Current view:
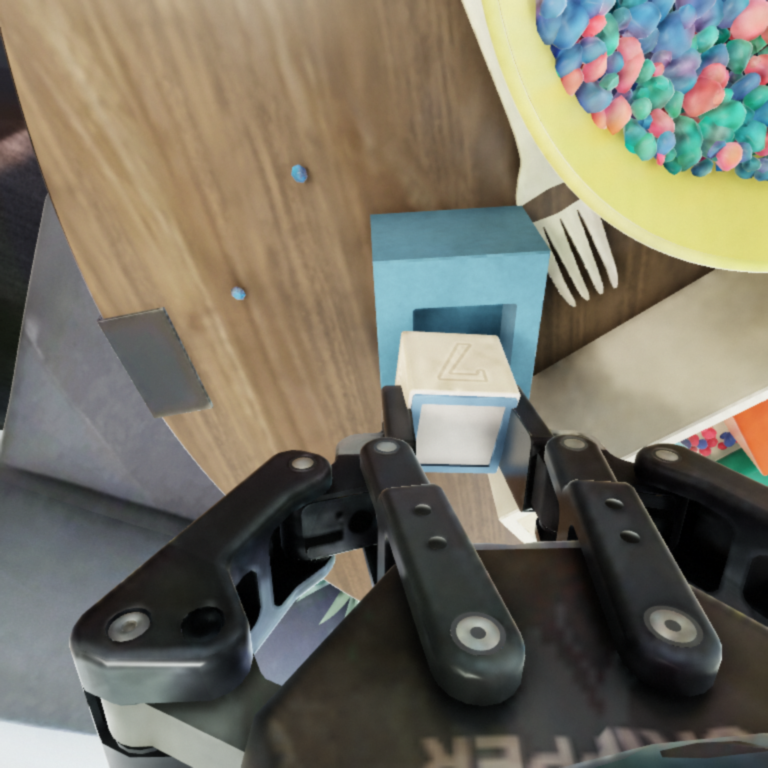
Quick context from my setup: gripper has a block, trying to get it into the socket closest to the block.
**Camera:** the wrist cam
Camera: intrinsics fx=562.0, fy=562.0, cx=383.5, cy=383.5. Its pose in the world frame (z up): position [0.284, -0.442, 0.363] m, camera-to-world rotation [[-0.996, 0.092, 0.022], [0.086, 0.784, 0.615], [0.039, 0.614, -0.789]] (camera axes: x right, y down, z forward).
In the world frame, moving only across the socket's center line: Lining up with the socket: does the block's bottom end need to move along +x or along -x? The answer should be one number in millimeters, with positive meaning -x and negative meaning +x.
8.4
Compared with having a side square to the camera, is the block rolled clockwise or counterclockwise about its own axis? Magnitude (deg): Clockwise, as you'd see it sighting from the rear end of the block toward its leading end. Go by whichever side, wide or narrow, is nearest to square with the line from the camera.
clockwise, 19°
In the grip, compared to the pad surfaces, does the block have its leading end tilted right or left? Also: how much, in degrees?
left, 1°
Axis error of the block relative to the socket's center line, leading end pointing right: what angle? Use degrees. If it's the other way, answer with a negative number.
-1
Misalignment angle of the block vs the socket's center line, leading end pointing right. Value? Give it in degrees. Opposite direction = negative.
-1
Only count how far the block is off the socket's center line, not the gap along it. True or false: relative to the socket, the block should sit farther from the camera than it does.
True
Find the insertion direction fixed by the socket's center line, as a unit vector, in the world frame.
[0.00, 0.00, -1.00]
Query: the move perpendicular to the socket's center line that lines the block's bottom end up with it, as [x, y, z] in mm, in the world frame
[-8.4, 1.3, 0.0]
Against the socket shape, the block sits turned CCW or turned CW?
CW
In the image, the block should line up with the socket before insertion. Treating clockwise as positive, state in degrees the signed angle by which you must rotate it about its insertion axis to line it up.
-8°
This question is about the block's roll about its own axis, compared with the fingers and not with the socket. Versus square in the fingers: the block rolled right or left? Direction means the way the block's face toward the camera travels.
right
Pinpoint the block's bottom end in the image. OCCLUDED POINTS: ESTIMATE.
x=442, y=371
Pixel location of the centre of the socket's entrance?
x=463, y=349
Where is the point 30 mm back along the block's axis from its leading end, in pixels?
x=458, y=436
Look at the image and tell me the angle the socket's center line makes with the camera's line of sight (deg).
36°
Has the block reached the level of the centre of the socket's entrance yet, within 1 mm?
no
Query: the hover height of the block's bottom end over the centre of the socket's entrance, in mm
13.0 mm
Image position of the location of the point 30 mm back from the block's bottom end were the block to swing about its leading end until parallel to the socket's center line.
x=456, y=436
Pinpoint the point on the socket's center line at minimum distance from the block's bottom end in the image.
x=469, y=372
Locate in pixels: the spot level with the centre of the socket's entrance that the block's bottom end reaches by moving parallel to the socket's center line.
x=438, y=348
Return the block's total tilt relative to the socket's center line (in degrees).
1°
